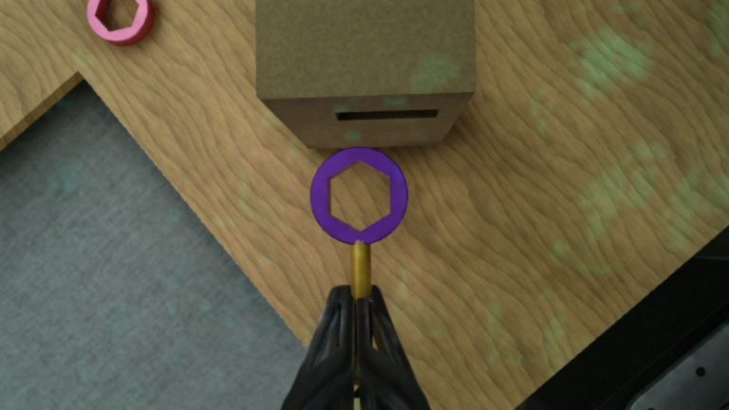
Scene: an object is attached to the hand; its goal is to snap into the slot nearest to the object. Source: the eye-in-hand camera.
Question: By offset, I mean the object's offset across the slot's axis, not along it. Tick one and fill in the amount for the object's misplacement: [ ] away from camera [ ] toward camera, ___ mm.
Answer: Toward camera, 5.2 mm
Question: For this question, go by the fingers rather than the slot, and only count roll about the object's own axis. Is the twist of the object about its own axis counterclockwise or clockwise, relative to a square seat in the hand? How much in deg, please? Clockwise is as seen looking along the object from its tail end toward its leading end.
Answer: Counterclockwise, 6.0 deg
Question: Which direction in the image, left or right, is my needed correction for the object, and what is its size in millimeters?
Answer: Right, 6.7 mm
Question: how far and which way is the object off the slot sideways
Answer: 6.7 mm left
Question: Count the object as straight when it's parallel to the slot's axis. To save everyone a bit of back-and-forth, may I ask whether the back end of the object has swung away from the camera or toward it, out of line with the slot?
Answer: Away
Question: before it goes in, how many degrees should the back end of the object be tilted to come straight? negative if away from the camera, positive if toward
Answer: +1.6°
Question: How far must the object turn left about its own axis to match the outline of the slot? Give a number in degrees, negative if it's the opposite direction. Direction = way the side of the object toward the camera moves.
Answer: -3.0
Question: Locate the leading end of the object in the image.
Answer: (358, 148)
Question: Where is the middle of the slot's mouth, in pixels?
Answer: (386, 115)
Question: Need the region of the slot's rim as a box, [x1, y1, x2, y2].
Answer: [334, 109, 440, 120]
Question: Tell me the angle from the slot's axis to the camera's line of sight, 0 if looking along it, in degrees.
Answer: 74.8 deg
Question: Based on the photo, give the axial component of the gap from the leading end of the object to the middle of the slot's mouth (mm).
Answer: 8.8 mm
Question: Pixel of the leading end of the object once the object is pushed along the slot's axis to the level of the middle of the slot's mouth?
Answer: (358, 109)
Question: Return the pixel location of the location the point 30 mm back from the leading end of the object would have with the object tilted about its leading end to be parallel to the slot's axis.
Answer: (361, 280)
